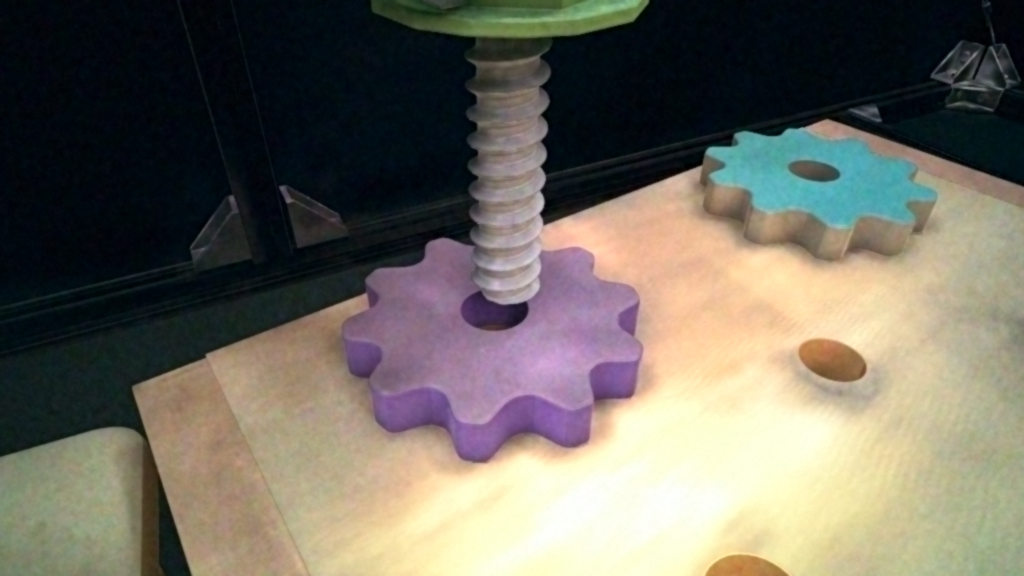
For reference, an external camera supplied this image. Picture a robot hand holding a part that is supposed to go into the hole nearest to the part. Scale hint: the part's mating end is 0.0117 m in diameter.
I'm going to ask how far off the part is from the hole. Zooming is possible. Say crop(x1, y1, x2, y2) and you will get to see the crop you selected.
crop(320, 0, 730, 410)
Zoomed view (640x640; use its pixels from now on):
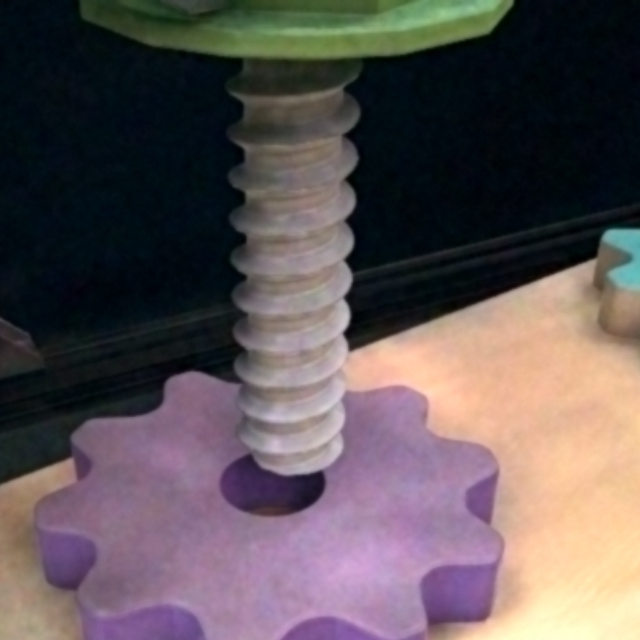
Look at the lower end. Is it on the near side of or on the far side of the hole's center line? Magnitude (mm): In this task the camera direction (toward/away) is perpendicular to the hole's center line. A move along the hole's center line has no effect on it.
1 mm to the near side
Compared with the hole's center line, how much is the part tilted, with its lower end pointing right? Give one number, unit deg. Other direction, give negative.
-1
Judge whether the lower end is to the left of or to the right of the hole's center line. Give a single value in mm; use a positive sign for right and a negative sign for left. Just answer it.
2
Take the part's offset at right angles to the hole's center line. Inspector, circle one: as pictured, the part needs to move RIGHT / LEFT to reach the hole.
Left
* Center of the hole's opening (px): (272, 481)
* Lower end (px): (294, 447)
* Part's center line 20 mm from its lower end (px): (296, 282)
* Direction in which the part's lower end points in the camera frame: [-0.01, 0.80, 0.60]
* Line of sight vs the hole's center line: 52°
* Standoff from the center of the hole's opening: 6 mm
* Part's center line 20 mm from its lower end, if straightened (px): (293, 282)
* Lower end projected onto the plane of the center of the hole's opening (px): (294, 488)
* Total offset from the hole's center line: 3 mm
